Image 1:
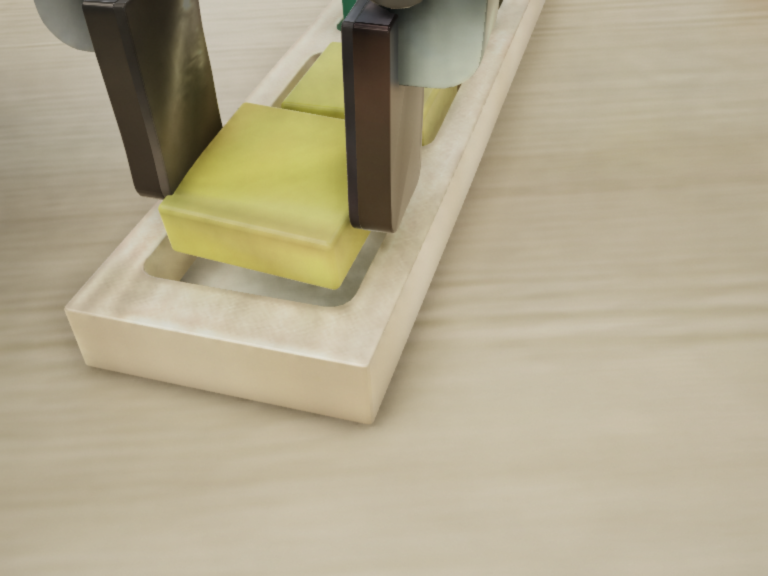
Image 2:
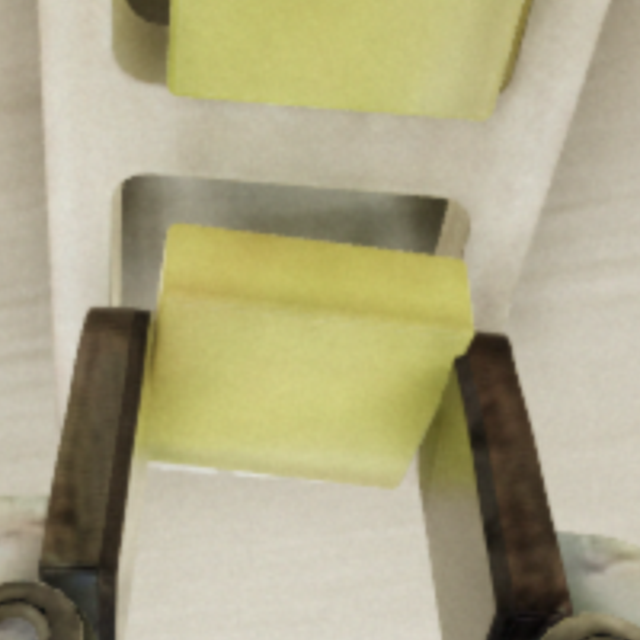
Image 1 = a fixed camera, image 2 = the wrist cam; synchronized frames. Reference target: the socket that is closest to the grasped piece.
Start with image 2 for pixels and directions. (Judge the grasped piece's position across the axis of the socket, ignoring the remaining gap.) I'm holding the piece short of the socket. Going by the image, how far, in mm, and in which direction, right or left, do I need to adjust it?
2.0 mm, left
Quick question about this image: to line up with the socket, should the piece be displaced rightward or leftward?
It should be displaced leftward.
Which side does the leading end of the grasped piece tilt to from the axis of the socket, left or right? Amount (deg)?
0°
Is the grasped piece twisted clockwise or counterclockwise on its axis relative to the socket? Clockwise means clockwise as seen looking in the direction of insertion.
Clockwise
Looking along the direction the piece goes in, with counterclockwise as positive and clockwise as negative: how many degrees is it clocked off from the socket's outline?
-4°
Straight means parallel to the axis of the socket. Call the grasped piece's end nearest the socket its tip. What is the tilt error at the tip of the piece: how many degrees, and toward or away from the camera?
7° toward the camera
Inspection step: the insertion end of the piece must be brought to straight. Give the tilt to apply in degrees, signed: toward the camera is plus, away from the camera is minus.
-7°
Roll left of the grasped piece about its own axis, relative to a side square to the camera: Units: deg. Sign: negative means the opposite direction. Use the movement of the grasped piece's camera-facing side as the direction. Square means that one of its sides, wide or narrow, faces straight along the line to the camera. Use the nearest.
-10
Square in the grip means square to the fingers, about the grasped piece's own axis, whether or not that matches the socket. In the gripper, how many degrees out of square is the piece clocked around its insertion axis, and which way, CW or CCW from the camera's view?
6° CW
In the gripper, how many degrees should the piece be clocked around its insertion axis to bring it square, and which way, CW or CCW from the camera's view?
6° CCW
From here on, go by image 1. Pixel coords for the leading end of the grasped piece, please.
(291,212)
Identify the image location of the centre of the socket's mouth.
(282,223)
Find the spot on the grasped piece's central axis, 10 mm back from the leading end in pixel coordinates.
(283,169)
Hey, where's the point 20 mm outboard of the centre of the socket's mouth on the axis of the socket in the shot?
(267,128)
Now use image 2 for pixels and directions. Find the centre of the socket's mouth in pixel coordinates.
(275,316)
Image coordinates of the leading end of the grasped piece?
(292,327)
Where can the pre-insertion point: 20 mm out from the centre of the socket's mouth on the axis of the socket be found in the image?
(272,446)
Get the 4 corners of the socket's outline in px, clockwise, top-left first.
(110,171), (477,200), (412,436), (109,410)
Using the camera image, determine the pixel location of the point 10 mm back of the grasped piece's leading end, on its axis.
(291,397)
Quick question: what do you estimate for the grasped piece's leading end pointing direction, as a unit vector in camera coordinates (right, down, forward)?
[0.07, -0.76, 0.64]
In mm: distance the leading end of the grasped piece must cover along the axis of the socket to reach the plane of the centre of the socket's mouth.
2.4 mm
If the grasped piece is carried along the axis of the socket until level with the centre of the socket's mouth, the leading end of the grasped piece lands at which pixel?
(292,313)
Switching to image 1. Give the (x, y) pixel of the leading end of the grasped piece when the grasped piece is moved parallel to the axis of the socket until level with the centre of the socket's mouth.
(293,222)
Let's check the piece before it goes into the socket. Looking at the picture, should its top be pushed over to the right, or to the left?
Right
